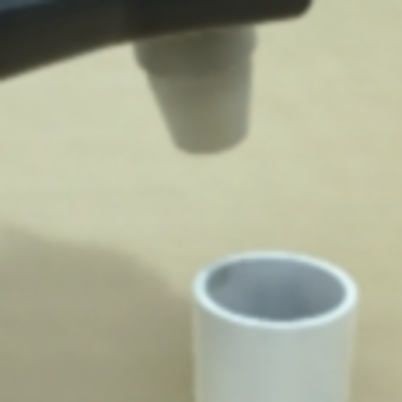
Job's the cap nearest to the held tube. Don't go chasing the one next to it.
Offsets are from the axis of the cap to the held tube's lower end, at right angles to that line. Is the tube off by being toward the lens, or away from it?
Toward the lens, 2.8 mm.
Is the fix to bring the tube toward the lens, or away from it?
Away from the lens, 2.8 mm.
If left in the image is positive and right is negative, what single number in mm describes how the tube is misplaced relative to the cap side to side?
+6.3 mm
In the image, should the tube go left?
No
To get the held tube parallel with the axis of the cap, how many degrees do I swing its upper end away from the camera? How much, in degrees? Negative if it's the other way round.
11
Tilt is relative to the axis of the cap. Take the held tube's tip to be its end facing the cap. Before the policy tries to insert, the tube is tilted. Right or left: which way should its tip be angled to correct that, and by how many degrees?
Left, 9 degrees
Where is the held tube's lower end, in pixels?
[211, 138]
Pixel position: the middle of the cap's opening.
[275, 288]
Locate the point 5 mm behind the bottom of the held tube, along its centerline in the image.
[203, 89]
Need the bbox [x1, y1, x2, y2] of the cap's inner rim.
[205, 257, 346, 321]
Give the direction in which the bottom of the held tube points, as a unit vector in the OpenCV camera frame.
[0.13, 0.89, 0.44]
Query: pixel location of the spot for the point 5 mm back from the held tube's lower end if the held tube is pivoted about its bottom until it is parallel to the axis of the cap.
[213, 84]
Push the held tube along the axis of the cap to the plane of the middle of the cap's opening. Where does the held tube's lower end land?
[205, 299]
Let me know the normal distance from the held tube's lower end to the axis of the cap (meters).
0.0069 m
